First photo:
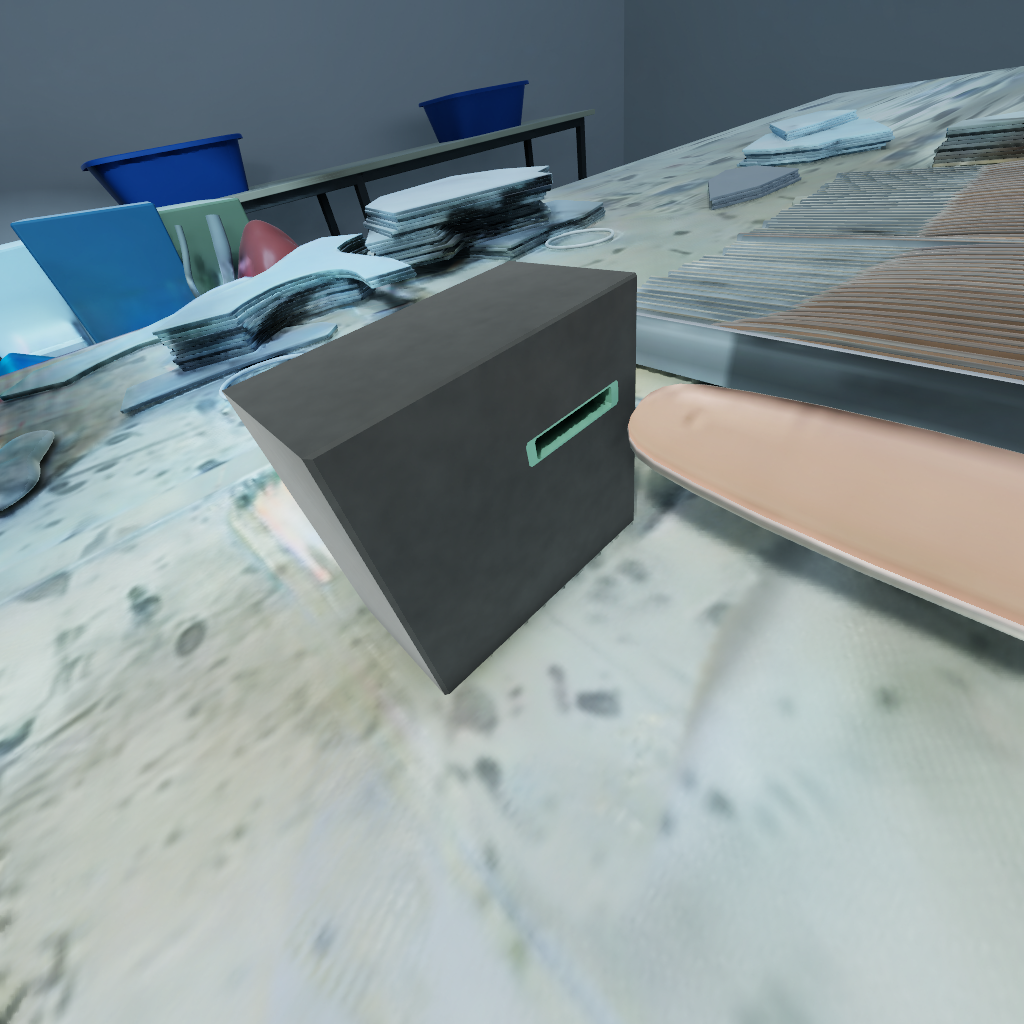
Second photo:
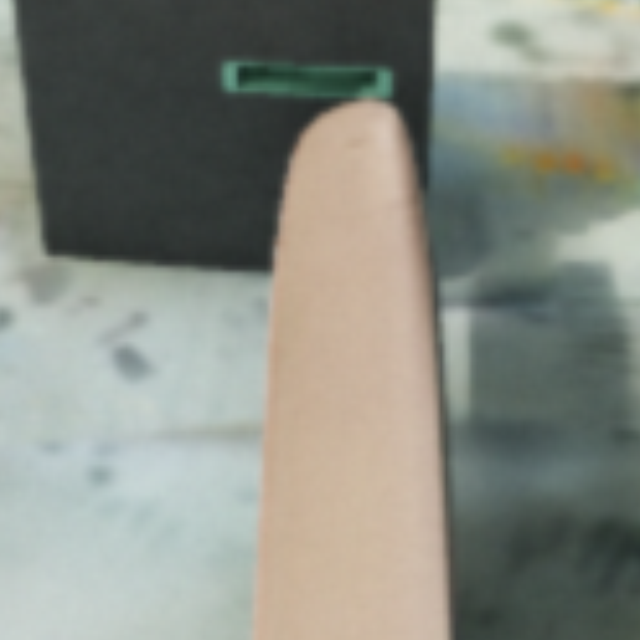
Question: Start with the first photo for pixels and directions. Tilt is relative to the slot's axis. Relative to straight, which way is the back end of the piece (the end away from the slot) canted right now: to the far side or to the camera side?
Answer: Far side
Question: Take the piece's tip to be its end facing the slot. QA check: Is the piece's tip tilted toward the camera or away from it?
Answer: The tip is tilted 7° toward the camera.
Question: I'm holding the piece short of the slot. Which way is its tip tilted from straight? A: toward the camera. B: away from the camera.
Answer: A
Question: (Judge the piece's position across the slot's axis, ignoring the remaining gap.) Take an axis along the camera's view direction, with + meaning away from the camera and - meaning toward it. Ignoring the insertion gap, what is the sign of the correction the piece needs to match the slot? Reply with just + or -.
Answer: -
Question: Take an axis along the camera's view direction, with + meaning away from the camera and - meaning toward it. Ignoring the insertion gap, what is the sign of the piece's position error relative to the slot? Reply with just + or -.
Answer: +
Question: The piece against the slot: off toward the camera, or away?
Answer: away
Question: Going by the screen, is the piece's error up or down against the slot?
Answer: The error is up on the screen.
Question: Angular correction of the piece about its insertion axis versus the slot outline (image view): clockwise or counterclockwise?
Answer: clockwise
